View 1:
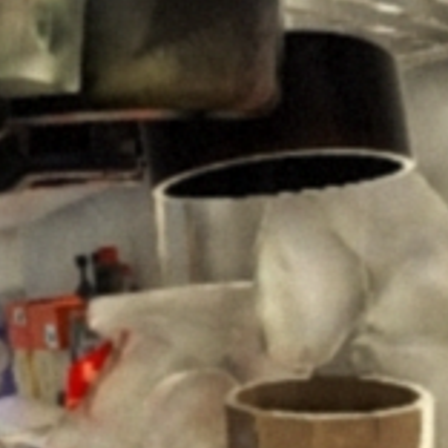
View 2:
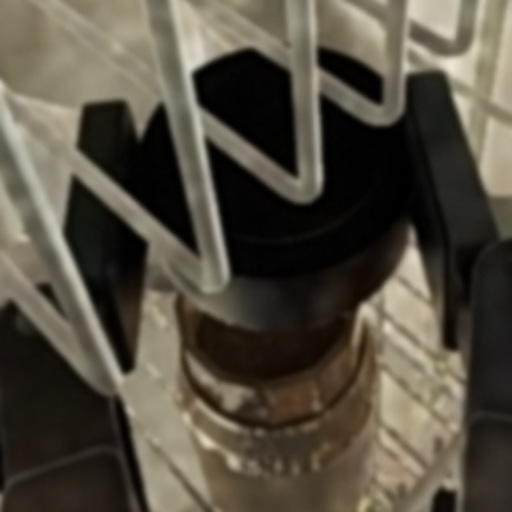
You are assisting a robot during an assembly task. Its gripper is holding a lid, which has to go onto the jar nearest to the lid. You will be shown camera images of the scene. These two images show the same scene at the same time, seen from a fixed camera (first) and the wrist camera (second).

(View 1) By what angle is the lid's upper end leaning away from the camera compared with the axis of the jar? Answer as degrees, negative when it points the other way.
1
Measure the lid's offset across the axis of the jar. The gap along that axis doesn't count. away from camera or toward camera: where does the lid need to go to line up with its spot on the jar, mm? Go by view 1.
away from camera, 5.1 mm
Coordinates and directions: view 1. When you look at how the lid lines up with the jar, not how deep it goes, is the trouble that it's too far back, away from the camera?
No
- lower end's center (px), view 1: (283, 178)
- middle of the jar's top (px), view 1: (328, 391)
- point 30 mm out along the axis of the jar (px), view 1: (321, 229)
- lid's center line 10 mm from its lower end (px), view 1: (274, 123)
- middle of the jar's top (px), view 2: (266, 300)
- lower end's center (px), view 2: (281, 209)
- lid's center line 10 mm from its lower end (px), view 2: (277, 177)
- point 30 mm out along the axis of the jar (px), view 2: (252, 215)
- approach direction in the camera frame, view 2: [0.11, 0.69, 0.71]
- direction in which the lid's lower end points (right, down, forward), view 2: [0.11, 0.64, 0.76]
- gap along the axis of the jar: 38.8 mm
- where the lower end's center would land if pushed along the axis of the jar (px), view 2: (295, 321)
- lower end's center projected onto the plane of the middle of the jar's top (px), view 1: (295, 398)
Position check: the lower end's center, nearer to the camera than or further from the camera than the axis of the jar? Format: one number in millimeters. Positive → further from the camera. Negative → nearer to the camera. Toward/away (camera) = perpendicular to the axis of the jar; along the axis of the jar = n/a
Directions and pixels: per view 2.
-5.8
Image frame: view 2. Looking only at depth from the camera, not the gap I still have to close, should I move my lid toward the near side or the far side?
Toward the far side.
